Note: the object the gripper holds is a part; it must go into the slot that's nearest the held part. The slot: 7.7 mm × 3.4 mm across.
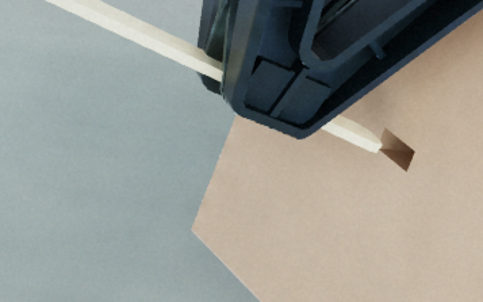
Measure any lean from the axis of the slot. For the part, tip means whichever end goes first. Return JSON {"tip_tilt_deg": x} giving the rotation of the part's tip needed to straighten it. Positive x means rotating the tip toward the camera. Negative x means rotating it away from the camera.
{"tip_tilt_deg": -3}
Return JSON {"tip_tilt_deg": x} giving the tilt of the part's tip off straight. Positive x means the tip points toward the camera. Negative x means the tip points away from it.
{"tip_tilt_deg": 3}
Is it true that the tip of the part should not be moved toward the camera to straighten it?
Yes
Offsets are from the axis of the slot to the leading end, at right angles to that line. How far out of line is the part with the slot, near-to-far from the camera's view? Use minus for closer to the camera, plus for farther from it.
-2 mm
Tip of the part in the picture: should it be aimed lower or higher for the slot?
higher
